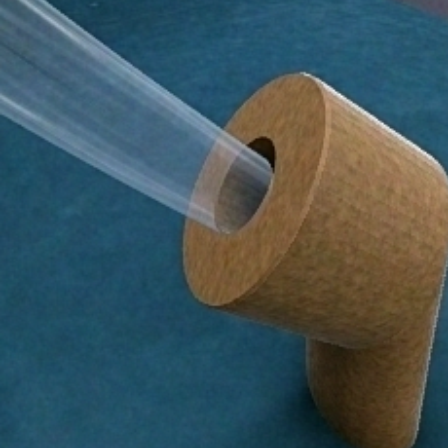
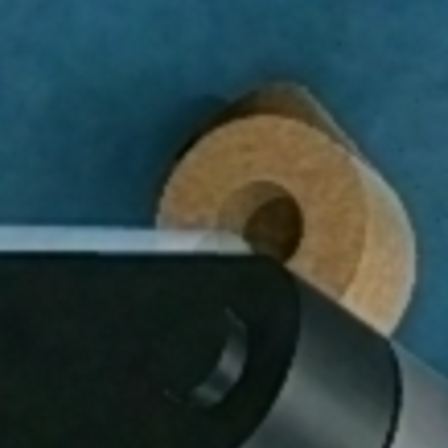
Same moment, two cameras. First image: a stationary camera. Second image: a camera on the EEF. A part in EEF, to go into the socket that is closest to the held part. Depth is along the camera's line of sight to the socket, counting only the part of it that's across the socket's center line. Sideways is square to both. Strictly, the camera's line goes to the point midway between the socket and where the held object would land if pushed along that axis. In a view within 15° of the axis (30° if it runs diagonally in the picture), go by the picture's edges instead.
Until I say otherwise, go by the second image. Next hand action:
Tilt the part's back end 9.6° up in the image and 5.2° away from the camera, pivoting on its leading end. Shift the part 0.8 cm up in the image. Then push it straight in.
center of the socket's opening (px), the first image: (244, 184)
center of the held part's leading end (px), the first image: (242, 195)
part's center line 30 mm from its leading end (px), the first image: (55, 79)
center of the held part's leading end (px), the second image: (221, 267)
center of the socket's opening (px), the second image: (259, 227)
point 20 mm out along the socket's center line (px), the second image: (216, 199)
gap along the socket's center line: 0.4 cm
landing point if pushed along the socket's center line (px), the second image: (229, 272)
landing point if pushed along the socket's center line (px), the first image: (264, 205)
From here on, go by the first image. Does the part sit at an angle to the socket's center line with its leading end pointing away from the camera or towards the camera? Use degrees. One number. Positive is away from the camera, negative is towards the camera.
+10.0
